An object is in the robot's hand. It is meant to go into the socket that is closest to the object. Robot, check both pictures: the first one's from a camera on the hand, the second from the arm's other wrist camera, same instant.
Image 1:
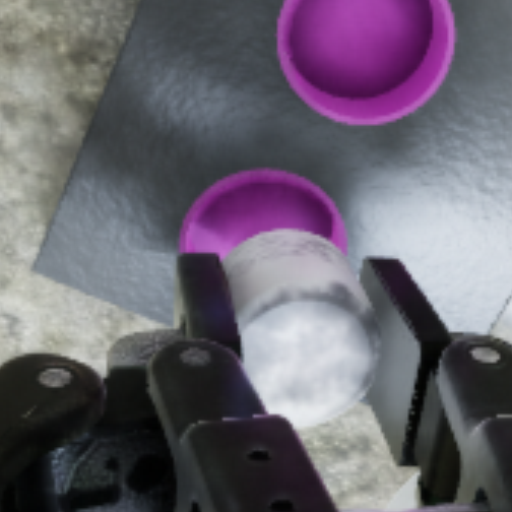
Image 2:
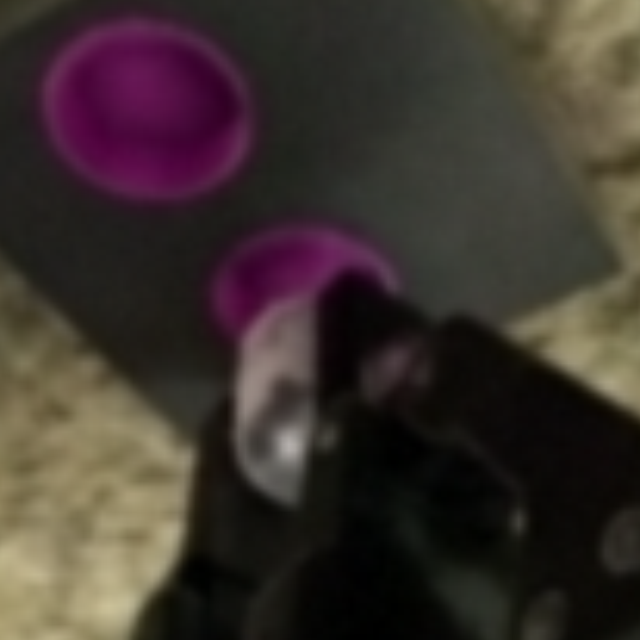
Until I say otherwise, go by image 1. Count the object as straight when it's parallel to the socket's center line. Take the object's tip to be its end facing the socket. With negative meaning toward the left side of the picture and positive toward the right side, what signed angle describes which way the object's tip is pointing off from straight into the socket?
-6°
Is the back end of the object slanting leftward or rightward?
It slants rightward.
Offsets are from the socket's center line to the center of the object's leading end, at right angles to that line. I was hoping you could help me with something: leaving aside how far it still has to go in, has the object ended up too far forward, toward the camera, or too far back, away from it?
back
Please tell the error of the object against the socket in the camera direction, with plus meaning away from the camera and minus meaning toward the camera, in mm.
+3 mm
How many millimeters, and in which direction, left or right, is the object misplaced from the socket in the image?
3 mm, right
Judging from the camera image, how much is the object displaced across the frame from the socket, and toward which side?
3 mm toward the right
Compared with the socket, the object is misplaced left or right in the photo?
Right
